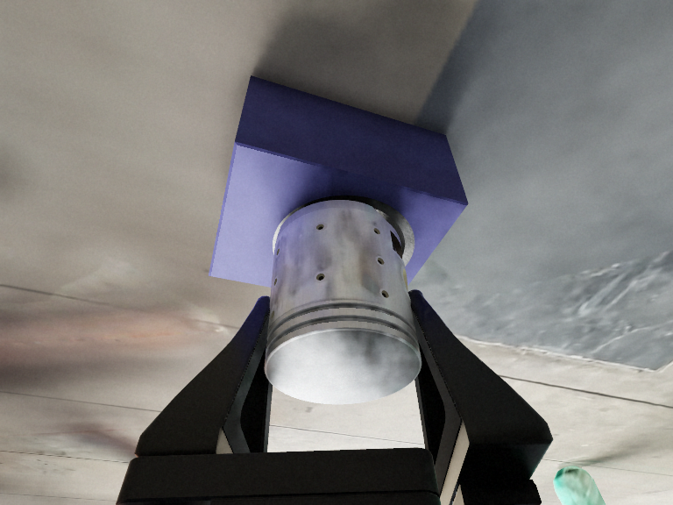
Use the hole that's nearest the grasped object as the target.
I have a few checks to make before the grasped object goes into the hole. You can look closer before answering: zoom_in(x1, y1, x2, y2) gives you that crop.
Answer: zoom_in(160, 140, 450, 430)
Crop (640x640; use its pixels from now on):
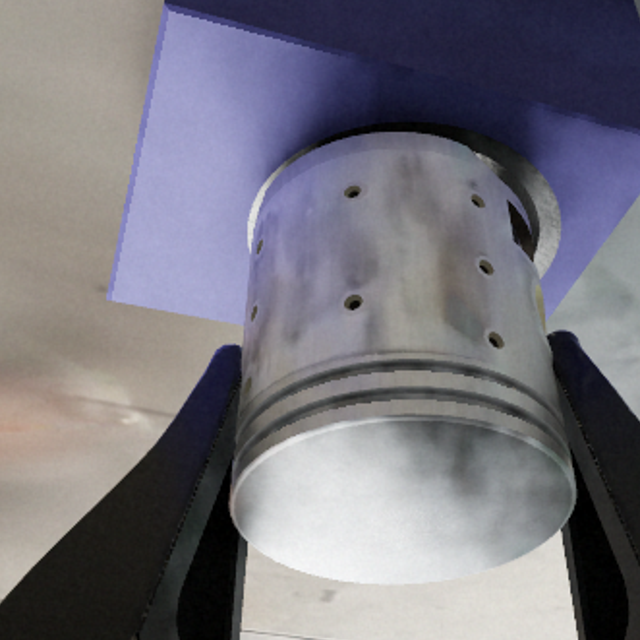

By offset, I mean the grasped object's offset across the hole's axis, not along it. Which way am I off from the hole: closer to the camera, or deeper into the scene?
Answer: Closer to the camera.

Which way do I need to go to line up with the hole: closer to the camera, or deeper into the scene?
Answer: Deeper into the scene.

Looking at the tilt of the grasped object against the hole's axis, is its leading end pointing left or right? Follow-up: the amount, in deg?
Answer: left, 1 degree

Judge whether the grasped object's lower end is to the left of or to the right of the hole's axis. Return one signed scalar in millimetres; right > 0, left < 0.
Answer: -3

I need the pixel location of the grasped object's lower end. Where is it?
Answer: x=391, y=237

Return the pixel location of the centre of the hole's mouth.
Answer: x=404, y=241

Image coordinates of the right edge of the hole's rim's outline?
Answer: x=539, y=237

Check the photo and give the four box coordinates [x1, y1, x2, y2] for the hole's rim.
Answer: [269, 140, 539, 324]

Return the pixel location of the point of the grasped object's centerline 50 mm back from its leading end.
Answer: x=401, y=462

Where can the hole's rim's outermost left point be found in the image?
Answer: x=269, y=246

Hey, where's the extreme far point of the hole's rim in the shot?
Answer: x=406, y=324

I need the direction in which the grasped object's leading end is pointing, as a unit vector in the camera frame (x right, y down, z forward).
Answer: [-0.03, -0.74, 0.68]

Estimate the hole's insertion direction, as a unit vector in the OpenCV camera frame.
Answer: [-0.02, -0.74, 0.67]

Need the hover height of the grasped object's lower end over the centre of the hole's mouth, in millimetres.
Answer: 4 mm

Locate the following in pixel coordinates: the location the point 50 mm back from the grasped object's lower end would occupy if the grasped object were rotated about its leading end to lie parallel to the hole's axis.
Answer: x=397, y=463

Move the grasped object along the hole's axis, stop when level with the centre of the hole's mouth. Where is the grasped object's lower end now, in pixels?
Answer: x=390, y=223
